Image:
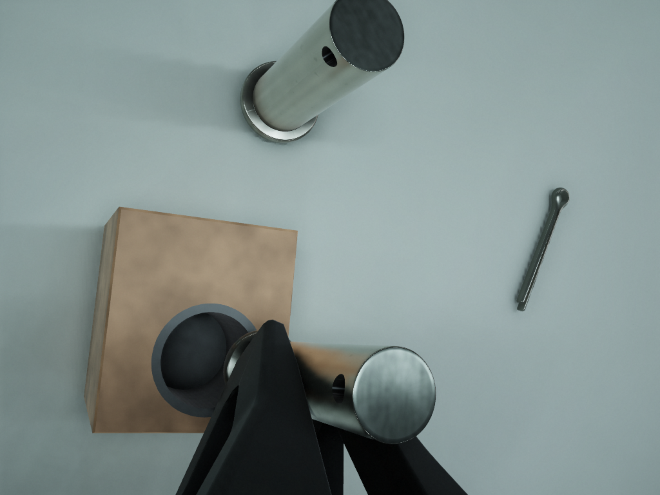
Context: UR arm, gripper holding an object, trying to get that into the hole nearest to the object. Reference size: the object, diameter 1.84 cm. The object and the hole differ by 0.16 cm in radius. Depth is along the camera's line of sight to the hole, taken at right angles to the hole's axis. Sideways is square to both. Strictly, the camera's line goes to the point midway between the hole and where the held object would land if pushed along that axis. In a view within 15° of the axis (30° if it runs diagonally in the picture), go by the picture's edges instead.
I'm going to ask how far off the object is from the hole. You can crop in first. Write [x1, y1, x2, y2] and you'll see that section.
[130, 155, 470, 495]
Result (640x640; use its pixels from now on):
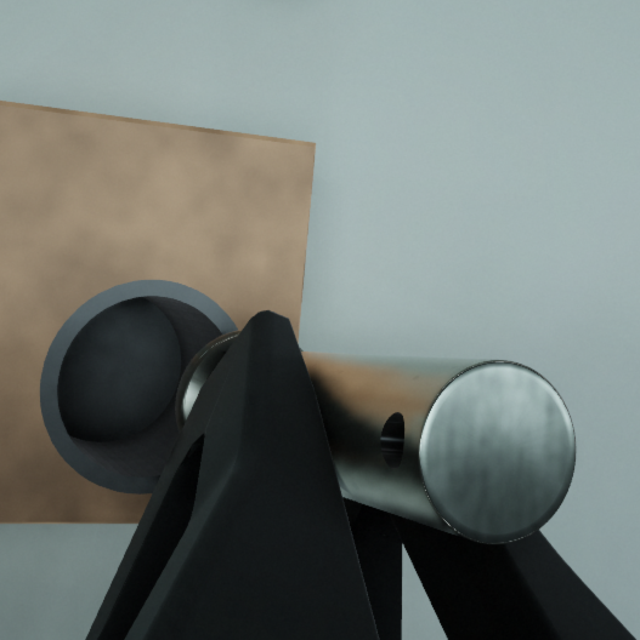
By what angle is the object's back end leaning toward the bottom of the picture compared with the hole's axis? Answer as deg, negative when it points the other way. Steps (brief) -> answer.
Leading end at (247, 404)
50 mm back along its center line: (425, 437)
If it were straight, that would be at (424, 477)
The difference has a component of 36.7 px toward the top of the picture
At about 12.11 px/mm, that's 36.7 / 12.11 = 3.0 mm
Its back end leans asin(3.0 / 50) = 3° that way, so its leading end points toward the bottom of the picture
Final answer: -3
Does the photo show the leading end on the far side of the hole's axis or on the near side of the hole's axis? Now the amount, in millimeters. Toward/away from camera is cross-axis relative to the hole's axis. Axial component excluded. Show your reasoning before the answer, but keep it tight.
Leading end at (247, 404), hole at (149, 386)
Gap along the axis ≈ 1.5 mm
Pushed straight in, it lands at (243, 403)
Its miss has a component of 93.0 px to the far side
Scale that way ≈ 7.88 px/mm
Offset = 93.0 / 7.88 = 11.8 mm
Final answer: far side, 11.8 mm
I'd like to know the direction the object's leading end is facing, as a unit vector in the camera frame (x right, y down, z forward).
[-0.40, 0.12, 0.91]
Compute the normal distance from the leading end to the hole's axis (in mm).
12.1 mm
